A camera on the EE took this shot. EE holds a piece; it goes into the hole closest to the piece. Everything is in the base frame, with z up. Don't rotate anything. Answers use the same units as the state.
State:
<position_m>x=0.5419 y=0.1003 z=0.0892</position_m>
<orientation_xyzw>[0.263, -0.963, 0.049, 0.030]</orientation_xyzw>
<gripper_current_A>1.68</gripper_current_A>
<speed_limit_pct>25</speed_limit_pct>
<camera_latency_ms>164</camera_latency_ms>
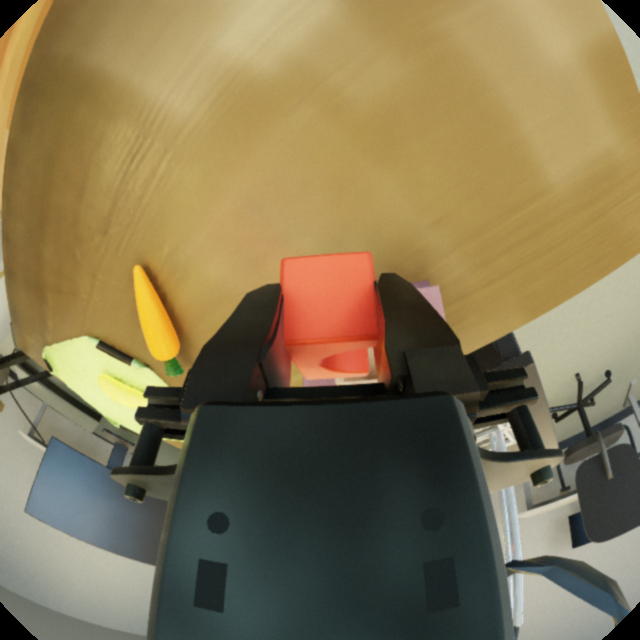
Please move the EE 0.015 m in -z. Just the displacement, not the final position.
x=0.0000 y=0.0000 z=-0.0150
